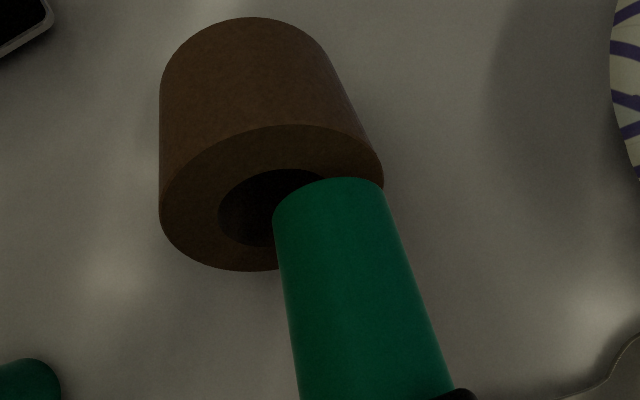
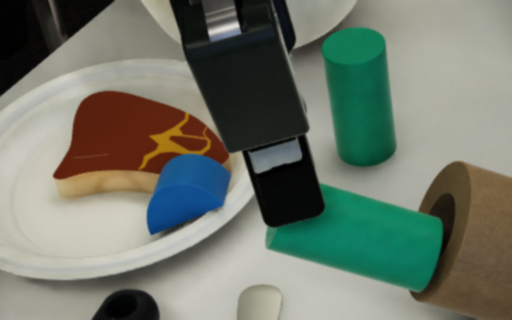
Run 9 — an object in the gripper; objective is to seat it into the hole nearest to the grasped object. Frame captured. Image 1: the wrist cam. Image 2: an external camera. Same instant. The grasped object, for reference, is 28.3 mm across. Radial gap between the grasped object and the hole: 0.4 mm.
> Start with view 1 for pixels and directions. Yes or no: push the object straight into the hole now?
No. Tilt the object's rear end 3° to the right and 4° toward the viewer, pivoting on its leading end. Move the object 12 mm to the left and 2 mm toward the viewer. Then push it straight in.
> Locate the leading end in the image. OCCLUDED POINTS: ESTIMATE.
[329, 212]
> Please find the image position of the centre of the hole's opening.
[278, 211]
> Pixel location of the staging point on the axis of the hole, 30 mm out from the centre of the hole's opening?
[306, 327]
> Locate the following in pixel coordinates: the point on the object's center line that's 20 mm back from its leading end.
[348, 288]
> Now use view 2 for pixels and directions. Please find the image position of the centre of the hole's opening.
[437, 230]
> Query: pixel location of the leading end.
[428, 255]
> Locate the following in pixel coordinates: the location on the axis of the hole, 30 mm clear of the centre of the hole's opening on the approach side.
[363, 207]
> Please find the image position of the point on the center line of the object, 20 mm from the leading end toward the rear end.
[377, 240]
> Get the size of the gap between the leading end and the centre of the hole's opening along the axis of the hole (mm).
3 mm
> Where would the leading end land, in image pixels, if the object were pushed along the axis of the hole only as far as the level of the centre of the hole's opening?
[436, 257]
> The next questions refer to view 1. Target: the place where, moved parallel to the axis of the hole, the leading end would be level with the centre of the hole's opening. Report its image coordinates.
[326, 203]
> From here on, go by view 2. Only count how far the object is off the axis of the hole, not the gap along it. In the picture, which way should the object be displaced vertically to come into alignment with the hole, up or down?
Up
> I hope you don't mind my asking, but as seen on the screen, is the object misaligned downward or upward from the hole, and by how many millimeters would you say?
Downward, 10 mm
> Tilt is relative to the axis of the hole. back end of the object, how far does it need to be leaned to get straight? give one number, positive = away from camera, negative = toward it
-5°
